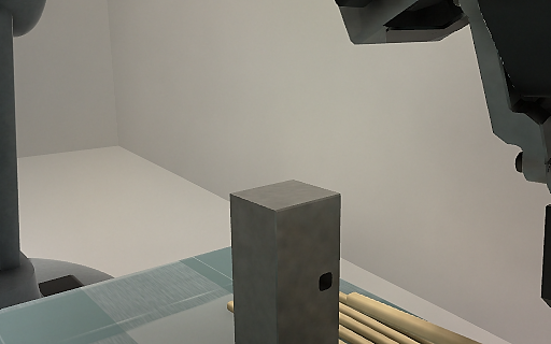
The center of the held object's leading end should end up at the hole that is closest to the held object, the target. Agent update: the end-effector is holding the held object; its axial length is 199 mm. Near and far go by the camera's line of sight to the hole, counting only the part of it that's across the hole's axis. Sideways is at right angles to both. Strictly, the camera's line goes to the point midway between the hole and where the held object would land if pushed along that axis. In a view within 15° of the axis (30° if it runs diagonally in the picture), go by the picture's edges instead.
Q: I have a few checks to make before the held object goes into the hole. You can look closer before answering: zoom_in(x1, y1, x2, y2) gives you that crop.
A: zoom_in(290, 214, 420, 344)
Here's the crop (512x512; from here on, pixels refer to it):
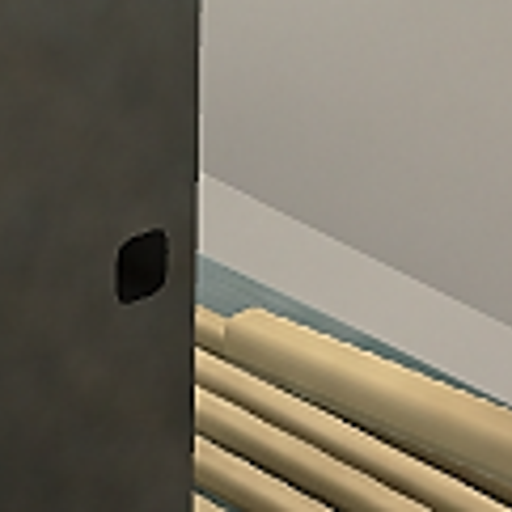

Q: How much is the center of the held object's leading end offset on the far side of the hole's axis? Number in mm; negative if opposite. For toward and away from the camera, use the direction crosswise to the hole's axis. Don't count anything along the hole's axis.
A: -1.7

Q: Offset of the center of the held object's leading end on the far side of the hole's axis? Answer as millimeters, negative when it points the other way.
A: -1.7
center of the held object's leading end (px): (239, 334)
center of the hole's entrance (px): (142, 266)
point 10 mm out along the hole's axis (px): (205, 296)
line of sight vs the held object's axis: 51 deg
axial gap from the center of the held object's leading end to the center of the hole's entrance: 17.6 mm
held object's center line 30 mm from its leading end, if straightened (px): (468, 445)
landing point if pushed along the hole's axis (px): (125, 278)
